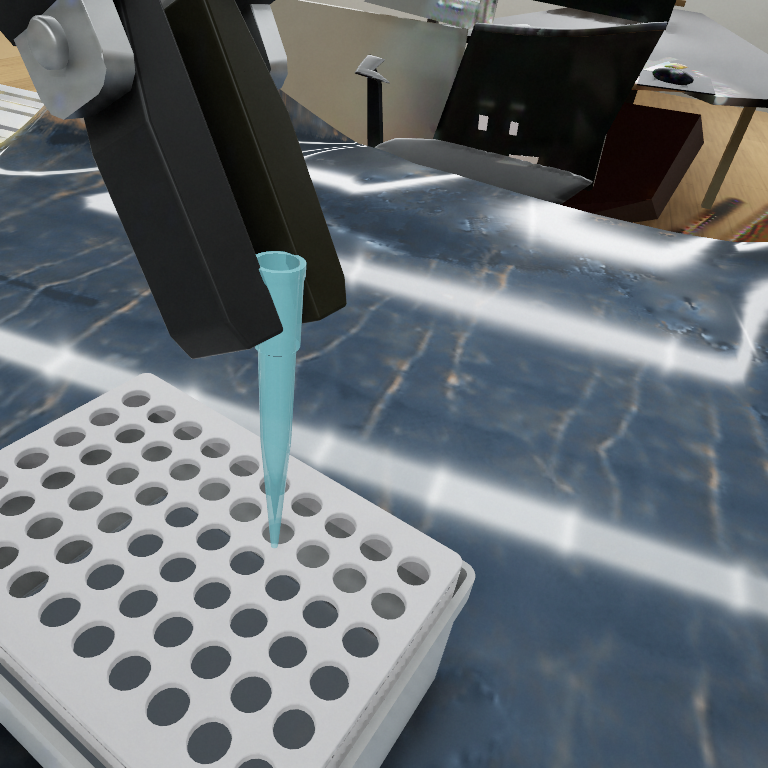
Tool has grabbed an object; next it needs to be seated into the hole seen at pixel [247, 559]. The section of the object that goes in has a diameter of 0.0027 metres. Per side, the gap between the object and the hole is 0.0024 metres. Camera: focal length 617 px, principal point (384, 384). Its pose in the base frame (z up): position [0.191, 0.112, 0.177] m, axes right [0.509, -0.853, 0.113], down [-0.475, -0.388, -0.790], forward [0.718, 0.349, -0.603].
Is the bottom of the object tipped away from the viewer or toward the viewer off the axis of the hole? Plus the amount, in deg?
toward, 4 degrees
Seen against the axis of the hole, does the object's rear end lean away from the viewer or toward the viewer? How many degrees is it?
away, 4 degrees
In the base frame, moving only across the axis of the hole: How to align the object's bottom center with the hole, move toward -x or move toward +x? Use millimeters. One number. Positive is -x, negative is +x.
5.7
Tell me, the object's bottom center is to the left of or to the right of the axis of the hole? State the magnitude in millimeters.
right, 6.1 mm
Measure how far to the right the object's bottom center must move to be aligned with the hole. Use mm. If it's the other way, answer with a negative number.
-6.1
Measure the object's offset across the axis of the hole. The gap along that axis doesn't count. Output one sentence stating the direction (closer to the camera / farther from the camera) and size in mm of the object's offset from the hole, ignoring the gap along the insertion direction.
The object is 2.3 mm farther from the camera.
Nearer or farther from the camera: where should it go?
nearer
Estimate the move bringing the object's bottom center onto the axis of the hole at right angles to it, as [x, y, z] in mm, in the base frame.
[-5.7, 3.2, 0.0]
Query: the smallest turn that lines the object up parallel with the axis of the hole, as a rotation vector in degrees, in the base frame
[2, -3, 0]
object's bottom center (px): (274, 545)
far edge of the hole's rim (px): (247, 545)
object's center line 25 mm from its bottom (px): (275, 462)
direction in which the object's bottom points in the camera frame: [-0.11, 0.83, 0.55]
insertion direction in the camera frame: [-0.11, 0.79, 0.60]
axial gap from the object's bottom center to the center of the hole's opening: 1.5 mm
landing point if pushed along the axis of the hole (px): (274, 549)
